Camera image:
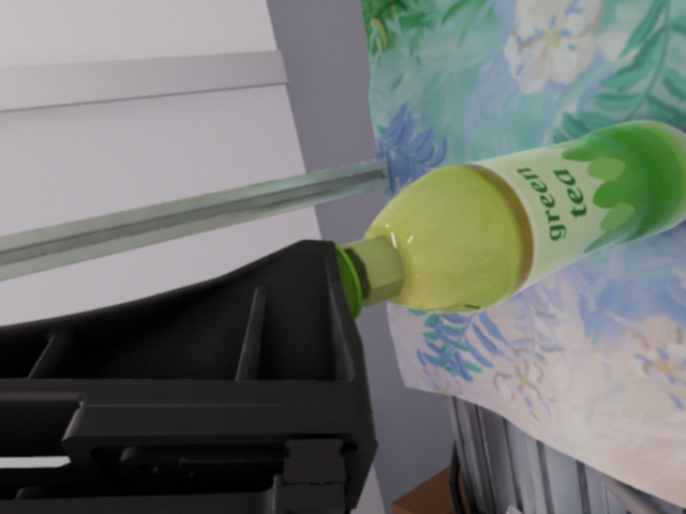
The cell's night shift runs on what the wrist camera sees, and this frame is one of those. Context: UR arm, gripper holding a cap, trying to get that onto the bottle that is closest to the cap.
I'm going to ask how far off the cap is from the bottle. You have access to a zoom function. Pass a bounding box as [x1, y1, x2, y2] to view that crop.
[310, 210, 450, 350]
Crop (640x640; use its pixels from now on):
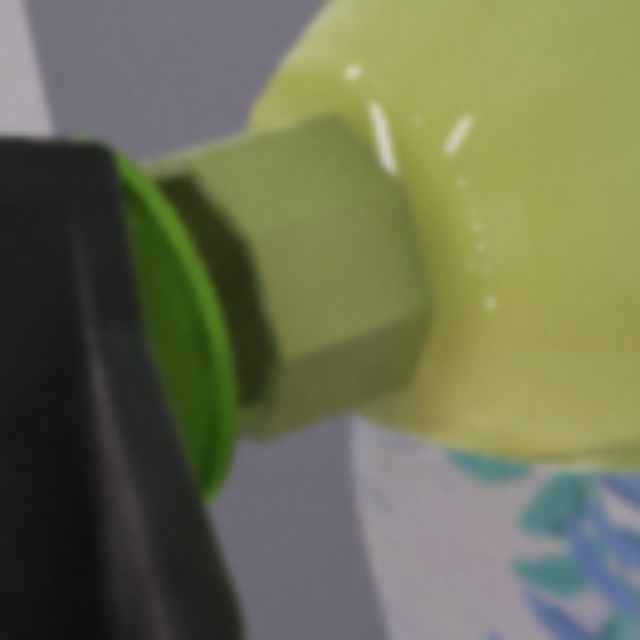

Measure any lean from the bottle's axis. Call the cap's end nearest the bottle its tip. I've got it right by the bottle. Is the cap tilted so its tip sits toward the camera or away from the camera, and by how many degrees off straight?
Tip away from the camera, 5°
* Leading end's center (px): x=121, y=327
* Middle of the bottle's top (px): x=197, y=300
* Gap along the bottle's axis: 0.0076 m
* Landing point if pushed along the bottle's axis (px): x=197, y=301
